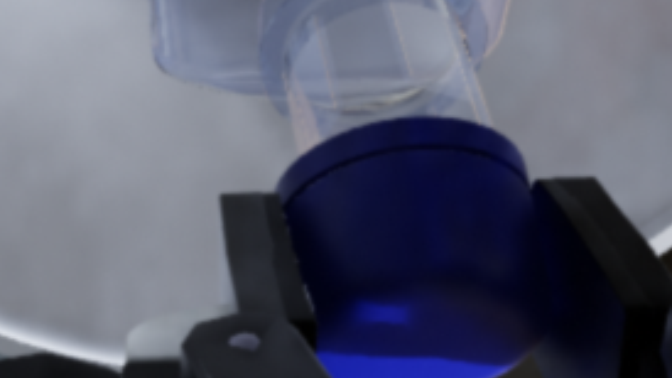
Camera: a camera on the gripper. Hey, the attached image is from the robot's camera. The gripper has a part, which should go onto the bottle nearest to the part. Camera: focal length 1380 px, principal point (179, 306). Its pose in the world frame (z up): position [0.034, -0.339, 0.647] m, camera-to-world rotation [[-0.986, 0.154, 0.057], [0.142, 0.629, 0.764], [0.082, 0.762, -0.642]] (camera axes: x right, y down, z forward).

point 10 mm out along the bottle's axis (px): (414, 209)

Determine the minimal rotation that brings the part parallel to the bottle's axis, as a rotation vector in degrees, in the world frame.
[10, -3, 0]

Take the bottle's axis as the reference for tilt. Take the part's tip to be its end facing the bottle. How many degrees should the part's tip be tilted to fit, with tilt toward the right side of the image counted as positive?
-4°

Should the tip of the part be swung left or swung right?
It should be swung left.
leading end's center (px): (398, 194)

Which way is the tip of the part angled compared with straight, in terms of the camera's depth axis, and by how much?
Toward the camera, 9°

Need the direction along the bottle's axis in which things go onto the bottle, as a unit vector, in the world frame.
[0.00, 0.00, -1.00]

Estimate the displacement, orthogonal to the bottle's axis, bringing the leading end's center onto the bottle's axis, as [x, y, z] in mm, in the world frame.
[-2.0, 2.8, 0.0]
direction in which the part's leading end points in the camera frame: [-0.06, -0.86, 0.50]
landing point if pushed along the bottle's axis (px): (384, 141)
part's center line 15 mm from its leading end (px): (415, 298)

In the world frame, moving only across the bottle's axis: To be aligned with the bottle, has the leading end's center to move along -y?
no

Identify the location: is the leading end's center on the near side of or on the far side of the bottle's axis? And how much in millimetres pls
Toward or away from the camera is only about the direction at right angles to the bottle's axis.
3.0 mm to the near side

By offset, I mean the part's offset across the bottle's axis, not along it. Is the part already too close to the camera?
Yes

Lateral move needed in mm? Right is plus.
1.5 mm

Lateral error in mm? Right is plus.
-1.5 mm
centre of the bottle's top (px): (400, 154)
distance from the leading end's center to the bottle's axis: 3.4 mm
